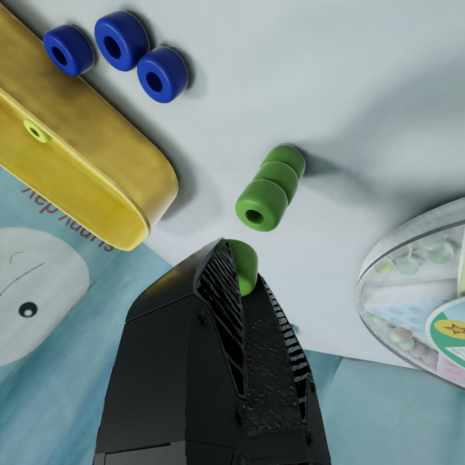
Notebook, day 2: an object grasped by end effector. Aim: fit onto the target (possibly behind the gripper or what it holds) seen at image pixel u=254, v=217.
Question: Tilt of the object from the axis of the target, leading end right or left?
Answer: left

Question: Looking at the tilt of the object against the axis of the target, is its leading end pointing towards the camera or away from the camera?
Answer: away

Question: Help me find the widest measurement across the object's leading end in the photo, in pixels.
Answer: 51

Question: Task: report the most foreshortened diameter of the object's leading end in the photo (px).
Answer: 29

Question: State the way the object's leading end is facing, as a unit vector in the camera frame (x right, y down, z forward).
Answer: [0.15, -0.76, 0.63]

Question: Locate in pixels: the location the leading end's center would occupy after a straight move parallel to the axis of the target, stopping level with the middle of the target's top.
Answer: [253, 217]
